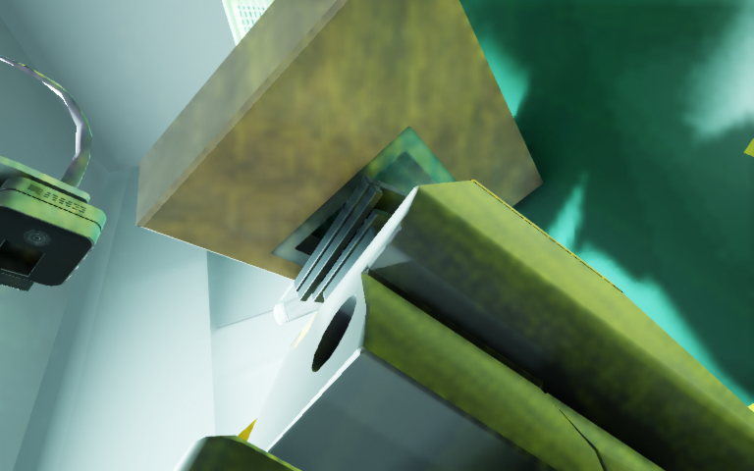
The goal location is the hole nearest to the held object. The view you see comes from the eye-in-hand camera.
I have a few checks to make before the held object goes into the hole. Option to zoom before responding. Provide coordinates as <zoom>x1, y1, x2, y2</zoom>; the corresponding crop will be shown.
<zoom>130, 0, 530, 400</zoom>
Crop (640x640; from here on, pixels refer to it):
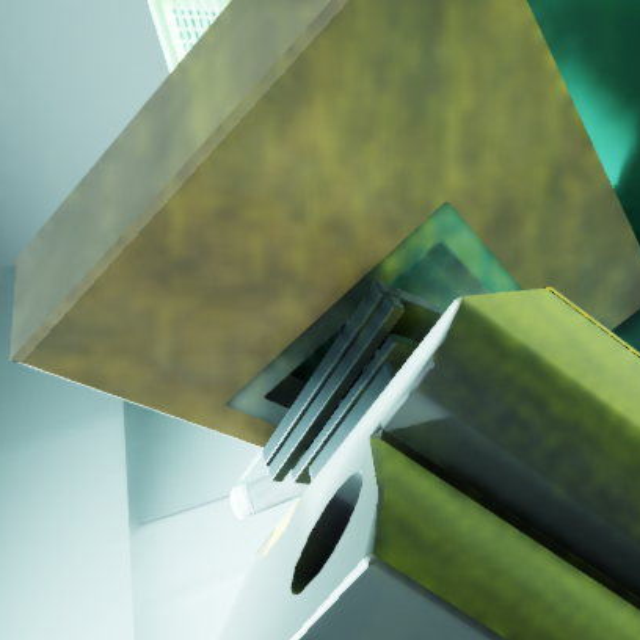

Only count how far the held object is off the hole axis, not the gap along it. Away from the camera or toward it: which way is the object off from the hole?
toward

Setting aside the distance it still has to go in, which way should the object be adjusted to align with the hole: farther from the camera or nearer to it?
Farther

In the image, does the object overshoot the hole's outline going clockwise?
No.

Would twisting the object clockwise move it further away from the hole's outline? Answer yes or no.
No

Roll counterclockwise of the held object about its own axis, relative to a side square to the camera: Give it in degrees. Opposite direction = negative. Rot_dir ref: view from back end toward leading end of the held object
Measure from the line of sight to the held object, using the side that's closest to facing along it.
35.9

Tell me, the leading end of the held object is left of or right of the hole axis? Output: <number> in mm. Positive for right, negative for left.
-4.4

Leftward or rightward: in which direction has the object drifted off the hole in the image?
Leftward

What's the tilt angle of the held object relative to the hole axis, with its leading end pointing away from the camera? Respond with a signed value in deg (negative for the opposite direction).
5.4

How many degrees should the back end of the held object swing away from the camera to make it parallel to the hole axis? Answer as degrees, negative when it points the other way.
5.4

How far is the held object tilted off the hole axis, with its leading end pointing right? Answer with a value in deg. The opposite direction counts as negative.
0.7
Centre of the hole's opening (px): (415,369)
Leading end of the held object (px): (407,397)
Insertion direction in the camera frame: [-0.37, -0.70, 0.61]
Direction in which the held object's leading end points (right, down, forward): [-0.33, -0.65, 0.68]
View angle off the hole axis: 52.8°
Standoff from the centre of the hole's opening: 7.2 mm
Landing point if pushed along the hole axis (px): (394,373)
